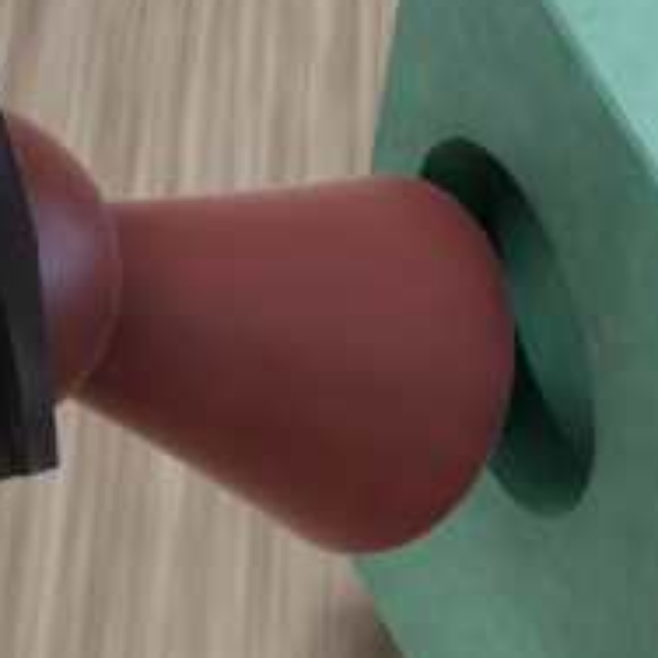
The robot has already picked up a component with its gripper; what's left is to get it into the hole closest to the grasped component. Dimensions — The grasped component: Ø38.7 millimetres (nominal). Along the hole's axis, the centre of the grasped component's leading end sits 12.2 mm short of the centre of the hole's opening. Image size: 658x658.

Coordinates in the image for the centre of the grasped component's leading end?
(385, 368)
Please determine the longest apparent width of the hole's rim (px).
395 px
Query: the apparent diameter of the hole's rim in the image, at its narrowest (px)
148 px
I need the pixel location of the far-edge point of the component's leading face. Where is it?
(255, 375)
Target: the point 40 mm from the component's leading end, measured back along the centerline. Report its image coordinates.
(65, 309)
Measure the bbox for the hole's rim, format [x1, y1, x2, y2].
[412, 136, 595, 517]
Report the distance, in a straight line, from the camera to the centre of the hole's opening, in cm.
34.5 cm
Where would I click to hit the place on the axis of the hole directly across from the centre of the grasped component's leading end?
(391, 360)
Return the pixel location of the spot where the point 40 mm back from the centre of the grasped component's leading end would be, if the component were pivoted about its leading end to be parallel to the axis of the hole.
(1, 475)
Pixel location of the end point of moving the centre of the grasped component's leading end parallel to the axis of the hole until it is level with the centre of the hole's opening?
(493, 338)
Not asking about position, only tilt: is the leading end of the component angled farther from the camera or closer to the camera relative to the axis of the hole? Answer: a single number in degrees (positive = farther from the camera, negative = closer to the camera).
26
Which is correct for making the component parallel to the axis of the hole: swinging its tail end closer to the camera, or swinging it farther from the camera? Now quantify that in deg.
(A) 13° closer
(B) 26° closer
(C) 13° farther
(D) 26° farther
D
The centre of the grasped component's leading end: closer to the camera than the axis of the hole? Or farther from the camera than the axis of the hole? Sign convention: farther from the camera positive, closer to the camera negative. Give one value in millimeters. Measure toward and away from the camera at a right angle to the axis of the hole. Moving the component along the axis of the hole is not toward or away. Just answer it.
2.4
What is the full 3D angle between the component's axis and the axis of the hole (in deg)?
32°
